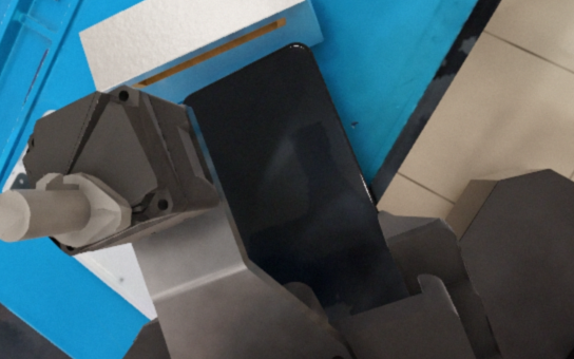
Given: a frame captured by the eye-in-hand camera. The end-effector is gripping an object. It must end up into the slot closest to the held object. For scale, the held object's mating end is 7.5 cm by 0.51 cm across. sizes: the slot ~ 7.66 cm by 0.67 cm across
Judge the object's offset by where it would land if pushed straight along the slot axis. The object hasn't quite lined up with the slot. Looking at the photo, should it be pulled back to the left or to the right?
It should be pulled back to the left.
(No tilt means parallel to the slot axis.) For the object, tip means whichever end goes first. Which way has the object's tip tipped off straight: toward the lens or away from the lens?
Toward the lens, by 6°.
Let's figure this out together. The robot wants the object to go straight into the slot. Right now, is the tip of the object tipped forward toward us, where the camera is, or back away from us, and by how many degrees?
Forward toward us, 6 degrees.
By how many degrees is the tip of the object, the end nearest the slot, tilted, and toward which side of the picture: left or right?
5° to the left
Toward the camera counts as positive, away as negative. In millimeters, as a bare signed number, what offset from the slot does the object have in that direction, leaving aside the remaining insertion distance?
-6
